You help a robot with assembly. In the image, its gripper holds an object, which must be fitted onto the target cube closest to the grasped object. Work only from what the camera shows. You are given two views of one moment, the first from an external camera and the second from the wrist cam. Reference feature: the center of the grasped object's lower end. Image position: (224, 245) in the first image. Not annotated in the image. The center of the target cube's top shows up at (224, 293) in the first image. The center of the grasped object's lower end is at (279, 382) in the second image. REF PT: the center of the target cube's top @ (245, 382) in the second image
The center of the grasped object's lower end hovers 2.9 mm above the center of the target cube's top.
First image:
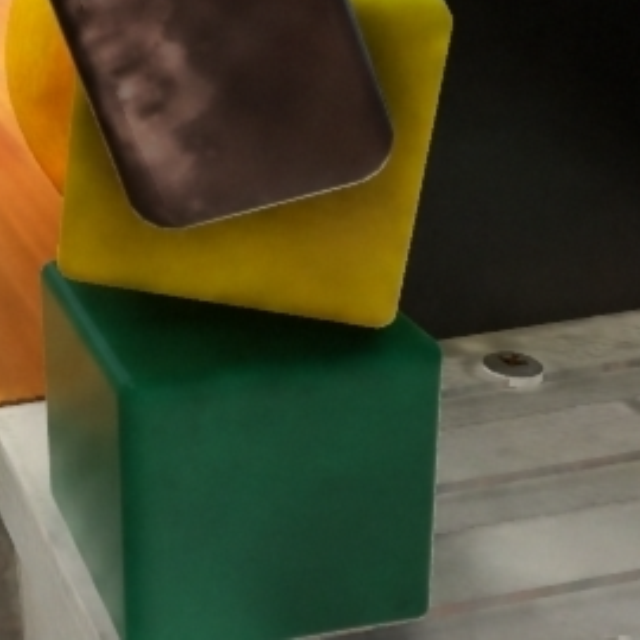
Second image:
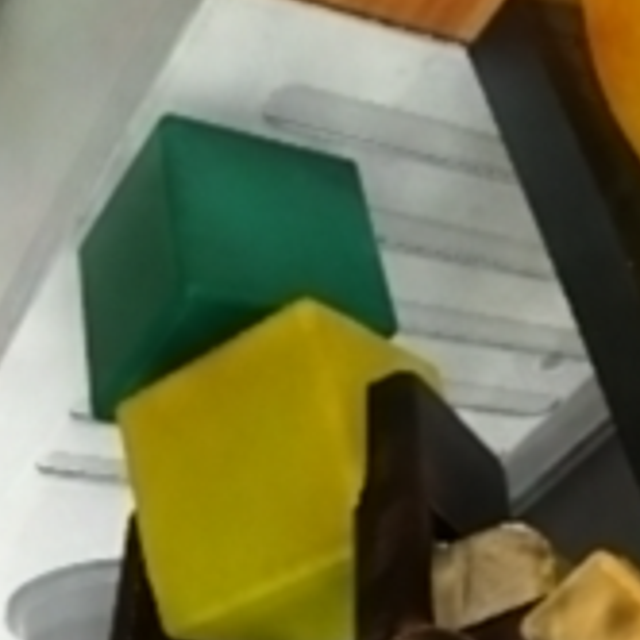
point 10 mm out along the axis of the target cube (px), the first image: (226, 195)
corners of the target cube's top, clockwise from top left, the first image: (37, 252), (302, 223), (451, 342), (125, 382)
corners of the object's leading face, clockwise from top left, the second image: (107, 403), (306, 289), (441, 362), (258, 457)
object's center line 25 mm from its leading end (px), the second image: (330, 575)
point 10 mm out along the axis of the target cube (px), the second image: (258, 451)
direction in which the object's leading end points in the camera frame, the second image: [-0.25, -0.80, 0.54]
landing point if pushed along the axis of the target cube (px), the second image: (275, 363)
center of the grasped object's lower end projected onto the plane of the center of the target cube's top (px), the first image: (223, 272)
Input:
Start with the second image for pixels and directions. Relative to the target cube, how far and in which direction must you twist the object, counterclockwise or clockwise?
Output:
Twist it 24.2° counterclockwise.
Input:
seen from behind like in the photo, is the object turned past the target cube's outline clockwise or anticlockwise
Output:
clockwise
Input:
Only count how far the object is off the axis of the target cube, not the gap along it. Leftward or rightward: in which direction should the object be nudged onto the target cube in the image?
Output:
Leftward
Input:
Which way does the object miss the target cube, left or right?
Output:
right
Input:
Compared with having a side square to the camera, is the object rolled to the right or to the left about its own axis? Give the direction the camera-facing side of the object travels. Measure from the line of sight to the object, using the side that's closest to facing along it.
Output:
left
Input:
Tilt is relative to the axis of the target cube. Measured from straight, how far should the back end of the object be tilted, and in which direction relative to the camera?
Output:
5.4°, toward the camera
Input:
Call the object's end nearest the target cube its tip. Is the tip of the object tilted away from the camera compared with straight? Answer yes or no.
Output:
no
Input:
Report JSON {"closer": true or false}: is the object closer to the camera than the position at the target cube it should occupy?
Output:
{"closer": true}
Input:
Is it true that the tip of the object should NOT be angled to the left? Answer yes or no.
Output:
yes
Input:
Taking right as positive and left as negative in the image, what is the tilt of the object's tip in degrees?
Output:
-2.7°
